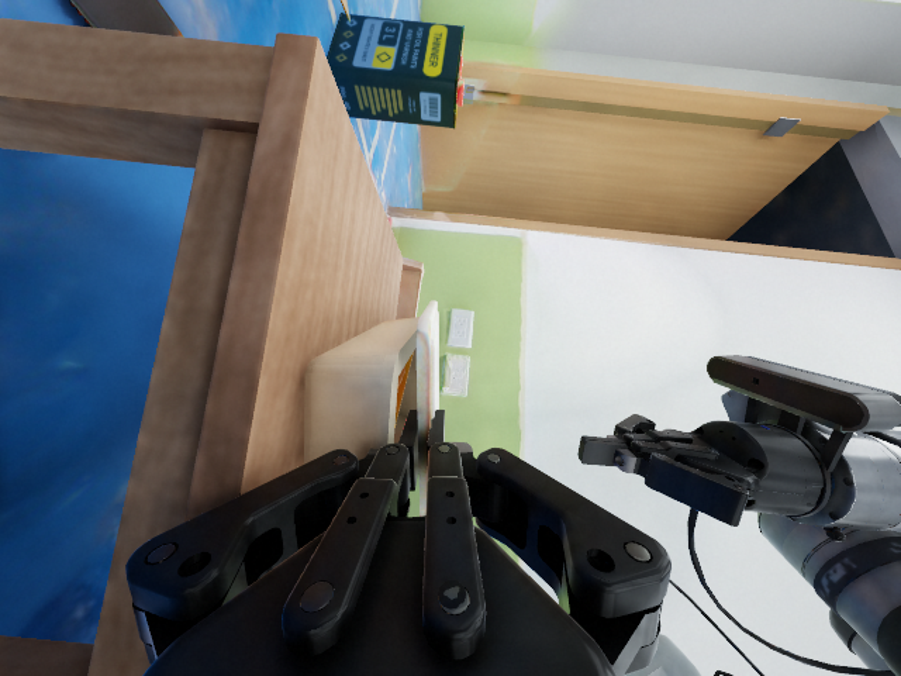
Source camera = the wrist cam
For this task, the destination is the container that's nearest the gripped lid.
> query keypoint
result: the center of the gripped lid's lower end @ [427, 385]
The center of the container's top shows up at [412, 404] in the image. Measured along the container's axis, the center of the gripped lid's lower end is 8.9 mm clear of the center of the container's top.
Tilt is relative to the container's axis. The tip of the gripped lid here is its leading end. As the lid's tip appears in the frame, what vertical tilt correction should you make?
Tip tilted up
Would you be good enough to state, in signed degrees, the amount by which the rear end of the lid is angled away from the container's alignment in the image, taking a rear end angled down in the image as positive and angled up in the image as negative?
-6°
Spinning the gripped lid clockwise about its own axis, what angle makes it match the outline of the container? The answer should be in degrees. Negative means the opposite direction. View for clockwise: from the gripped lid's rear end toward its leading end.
1
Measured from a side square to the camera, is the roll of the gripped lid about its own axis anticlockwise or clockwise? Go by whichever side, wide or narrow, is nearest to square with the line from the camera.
Anticlockwise
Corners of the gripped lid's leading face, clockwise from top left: [431, 299], [432, 409], [420, 559], [415, 324]
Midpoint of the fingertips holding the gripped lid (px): [428, 427]
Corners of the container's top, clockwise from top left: [429, 314], [419, 422], [377, 592], [393, 356]
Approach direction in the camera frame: [-0.99, -0.10, -0.01]
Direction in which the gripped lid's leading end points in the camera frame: [-1.00, 0.00, -0.03]
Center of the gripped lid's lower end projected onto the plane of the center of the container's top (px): [416, 384]
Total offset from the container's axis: 18 mm
